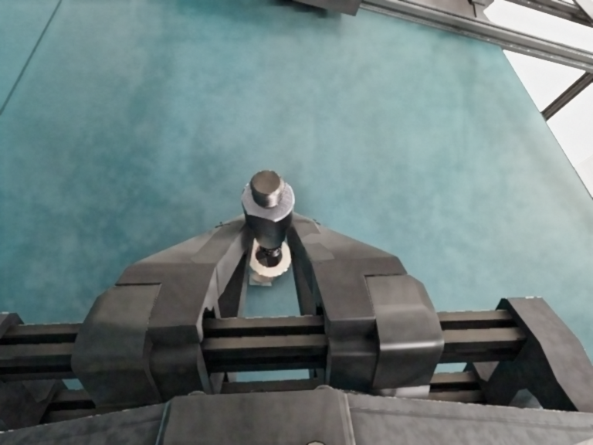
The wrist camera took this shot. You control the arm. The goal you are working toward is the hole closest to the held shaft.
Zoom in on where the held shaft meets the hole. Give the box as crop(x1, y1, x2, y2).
crop(230, 180, 330, 280)
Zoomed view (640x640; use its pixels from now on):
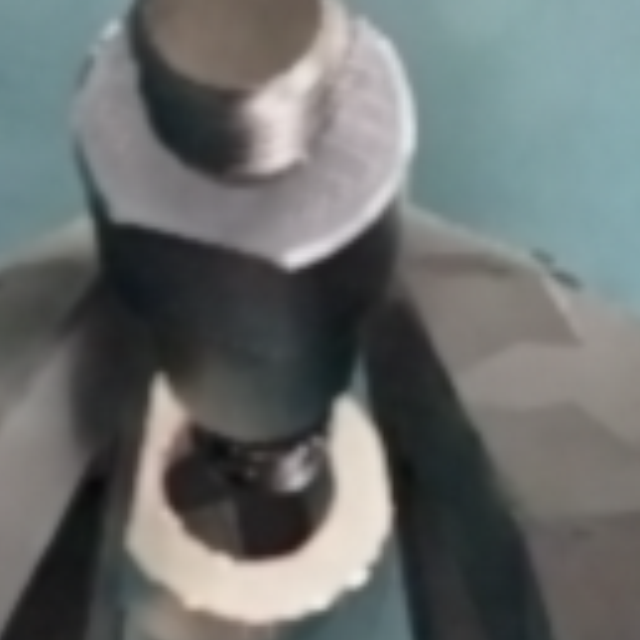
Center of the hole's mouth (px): (249, 479)
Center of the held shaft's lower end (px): (265, 434)
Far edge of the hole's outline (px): (282, 408)
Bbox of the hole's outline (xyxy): [159, 399, 336, 563]
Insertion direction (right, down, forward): [-0.26, 0.50, 0.83]
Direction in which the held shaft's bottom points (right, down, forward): [-0.05, 0.41, 0.91]
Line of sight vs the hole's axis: 27°
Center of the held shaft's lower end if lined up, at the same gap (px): (269, 436)
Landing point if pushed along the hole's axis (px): (245, 477)
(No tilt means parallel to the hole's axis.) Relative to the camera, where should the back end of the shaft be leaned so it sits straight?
Away from the camera
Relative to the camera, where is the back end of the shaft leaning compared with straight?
Toward the camera
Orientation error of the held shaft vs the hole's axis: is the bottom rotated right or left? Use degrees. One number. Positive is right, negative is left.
9
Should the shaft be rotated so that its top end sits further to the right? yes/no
yes
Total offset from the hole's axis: 0.4 mm
